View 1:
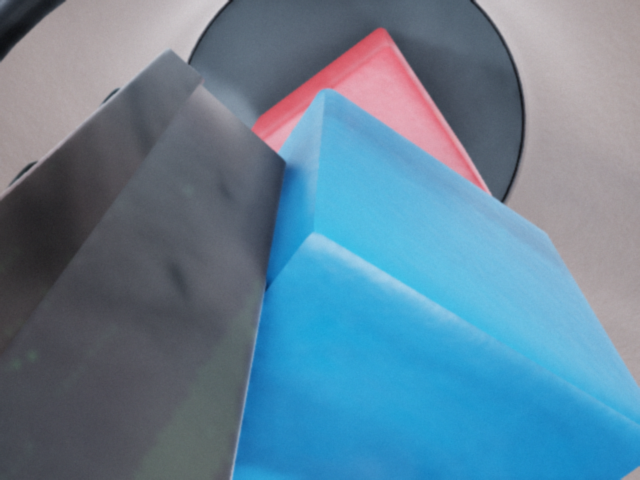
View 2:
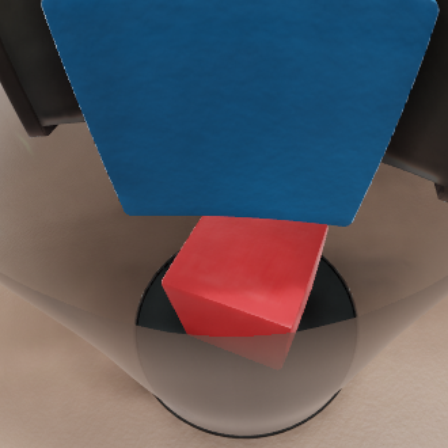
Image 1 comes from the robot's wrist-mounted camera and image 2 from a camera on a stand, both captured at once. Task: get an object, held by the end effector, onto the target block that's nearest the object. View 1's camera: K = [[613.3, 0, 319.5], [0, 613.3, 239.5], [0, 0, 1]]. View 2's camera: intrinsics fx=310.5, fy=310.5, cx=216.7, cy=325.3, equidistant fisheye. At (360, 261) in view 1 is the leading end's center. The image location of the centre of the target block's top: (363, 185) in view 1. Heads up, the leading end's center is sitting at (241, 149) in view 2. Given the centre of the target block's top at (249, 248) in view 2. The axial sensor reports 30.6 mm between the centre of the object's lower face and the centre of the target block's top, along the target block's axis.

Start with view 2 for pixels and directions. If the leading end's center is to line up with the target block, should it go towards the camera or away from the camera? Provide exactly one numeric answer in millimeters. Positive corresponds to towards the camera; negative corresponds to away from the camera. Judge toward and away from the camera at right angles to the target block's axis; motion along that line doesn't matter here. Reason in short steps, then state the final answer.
View 2: leading end at (241, 149), target block at (249, 248)
View 1: leading end at (360, 261), target block at (363, 185)
Let g be the gap along the axis, d the offset away from view 2's camera, and s the offset to the right in view 2
s ≈ -0.4 mm
In view 2 it looks 18.5 mm out along the axis: 0.62 g + 0.78 d = 18.5
In view 1 it looks 10.1 mm out along the axis: 0.32 g - 0.79 d + 0.52 s = 10.1
Solving: g = 30.6 mm, d = -0.6 mm
So: -0.6
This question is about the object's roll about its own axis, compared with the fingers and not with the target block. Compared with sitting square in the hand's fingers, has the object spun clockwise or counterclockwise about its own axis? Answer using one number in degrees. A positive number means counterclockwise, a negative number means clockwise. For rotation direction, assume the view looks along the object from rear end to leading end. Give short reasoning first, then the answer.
Across its leading end, its midline runs from (147, 150) to (335, 158)
Square in the fingers, that would run from (152, 140) to (337, 169)
So it's rolled about 11° counterclockwise
So: 11
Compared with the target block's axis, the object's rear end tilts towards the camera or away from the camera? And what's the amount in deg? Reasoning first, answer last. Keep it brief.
Leading end at (241, 149)
20 mm back along its center line: (242, 47)
If it were straight, that would be at (232, 45)
The difference has a component of 2.3 px towards the camera
At about 1.56 px/mm, that's 2.3 / 1.56 = 1.5 mm
Its rear end leans asin(1.5 / 20) = 4° that way, so its leading end points away from the camera
So: towards, 4°
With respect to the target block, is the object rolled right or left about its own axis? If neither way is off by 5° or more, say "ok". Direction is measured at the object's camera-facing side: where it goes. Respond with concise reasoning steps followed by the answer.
Across its leading end, its midline runs from (147, 150) to (335, 158)
Matched to the target block, that would run from (159, 133) to (335, 178)
So it's rolled about 20° right
So: right
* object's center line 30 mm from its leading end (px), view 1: (368, 435)
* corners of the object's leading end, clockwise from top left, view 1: (324, 79), (550, 232), (386, 397), (183, 288)
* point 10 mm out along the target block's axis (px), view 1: (363, 204)
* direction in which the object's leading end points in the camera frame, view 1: [0.03, -0.49, 0.87]
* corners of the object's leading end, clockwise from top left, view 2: (165, 105), (322, 112), (351, 232), (123, 220)
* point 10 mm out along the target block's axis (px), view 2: (247, 222)
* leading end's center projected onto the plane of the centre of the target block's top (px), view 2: (247, 250)
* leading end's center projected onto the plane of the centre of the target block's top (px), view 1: (359, 186)
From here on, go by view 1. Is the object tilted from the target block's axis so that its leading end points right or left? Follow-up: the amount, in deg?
left, 1°
